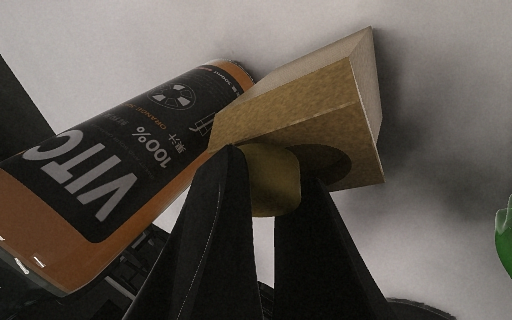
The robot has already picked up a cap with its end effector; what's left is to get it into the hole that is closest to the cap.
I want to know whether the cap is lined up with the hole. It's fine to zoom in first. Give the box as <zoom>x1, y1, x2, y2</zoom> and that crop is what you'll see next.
<zoom>160, 30, 450, 320</zoom>
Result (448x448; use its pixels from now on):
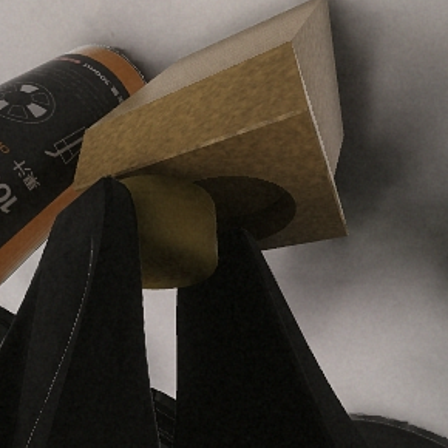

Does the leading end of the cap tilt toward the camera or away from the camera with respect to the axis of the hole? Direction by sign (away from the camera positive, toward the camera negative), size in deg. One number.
-0.7

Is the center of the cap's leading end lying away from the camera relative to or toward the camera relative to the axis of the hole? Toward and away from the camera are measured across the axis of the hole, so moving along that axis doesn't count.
Toward

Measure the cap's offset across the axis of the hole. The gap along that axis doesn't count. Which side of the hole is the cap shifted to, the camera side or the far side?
The camera side, 4.0 mm.

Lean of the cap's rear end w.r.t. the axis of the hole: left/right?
Right

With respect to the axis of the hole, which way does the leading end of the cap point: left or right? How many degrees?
2.7° left
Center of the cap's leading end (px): [153, 210]
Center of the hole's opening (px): [225, 216]
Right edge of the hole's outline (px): [294, 216]
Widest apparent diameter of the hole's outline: 136 px
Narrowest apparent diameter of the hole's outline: 69 px
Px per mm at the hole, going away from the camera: 2.0
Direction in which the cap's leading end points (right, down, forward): [0.02, -0.84, 0.54]
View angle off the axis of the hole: 59.3°
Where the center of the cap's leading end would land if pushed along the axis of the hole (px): [153, 207]
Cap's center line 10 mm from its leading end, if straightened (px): [151, 245]
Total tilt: 2.8°
